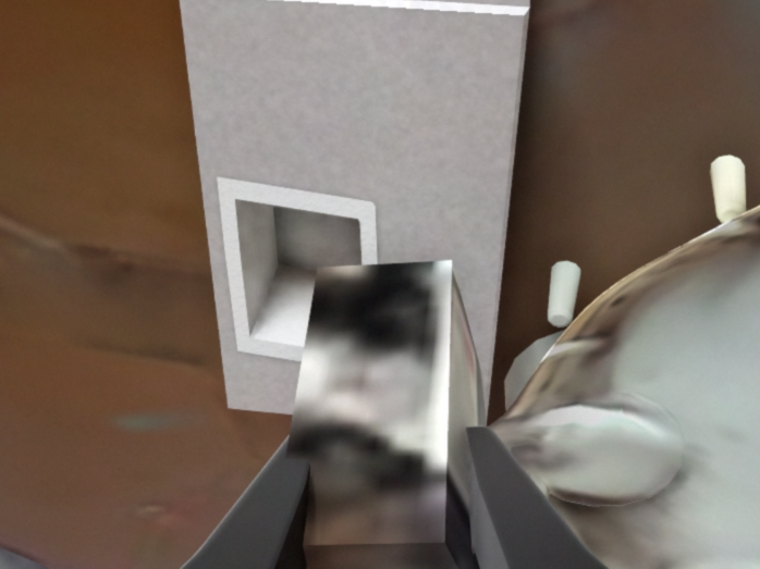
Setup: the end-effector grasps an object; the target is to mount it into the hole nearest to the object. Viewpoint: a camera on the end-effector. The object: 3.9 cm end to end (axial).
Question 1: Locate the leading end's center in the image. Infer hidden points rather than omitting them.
(406, 328)
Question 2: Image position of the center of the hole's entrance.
(302, 281)
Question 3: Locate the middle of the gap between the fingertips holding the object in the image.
(392, 465)
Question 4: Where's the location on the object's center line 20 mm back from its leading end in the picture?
(400, 452)
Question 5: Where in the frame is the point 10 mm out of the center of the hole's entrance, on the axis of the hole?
(290, 317)
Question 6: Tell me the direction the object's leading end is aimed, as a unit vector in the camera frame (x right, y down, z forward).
[0.04, -0.72, 0.69]
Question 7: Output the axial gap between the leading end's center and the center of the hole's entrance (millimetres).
28.9 mm
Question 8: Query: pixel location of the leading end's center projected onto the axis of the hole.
(264, 395)
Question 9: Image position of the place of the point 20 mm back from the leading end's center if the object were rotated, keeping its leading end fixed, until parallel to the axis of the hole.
(388, 432)
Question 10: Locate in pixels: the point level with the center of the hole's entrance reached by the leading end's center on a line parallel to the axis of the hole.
(425, 216)
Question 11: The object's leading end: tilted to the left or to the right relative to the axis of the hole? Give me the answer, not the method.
left
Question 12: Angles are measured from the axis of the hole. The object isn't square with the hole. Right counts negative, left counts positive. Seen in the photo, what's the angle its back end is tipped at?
-7°
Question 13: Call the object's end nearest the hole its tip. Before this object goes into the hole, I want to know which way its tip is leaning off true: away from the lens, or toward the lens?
Toward the lens
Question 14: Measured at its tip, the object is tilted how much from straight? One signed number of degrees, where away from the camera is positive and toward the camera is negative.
-10°
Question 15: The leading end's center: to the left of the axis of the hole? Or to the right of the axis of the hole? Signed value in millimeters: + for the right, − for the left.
17.4
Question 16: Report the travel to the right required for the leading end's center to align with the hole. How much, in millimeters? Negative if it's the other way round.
-17.4
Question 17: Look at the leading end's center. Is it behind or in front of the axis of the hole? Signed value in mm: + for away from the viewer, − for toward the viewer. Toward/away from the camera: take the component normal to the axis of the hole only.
-19.8
